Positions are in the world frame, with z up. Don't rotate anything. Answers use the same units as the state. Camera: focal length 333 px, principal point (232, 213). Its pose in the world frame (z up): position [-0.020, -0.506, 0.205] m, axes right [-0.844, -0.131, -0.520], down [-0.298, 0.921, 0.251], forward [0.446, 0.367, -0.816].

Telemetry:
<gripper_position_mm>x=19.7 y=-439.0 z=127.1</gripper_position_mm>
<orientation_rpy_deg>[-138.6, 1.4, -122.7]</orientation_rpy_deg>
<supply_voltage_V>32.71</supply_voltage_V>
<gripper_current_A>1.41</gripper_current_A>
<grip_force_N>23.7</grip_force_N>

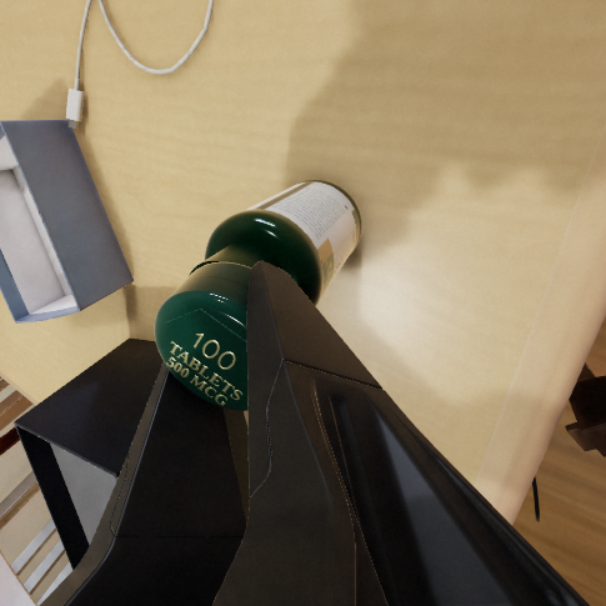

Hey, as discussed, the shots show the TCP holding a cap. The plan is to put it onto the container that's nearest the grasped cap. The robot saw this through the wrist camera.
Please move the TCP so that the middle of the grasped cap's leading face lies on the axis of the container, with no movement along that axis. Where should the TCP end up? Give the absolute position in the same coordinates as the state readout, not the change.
x=28.1 y=-437.0 z=127.1
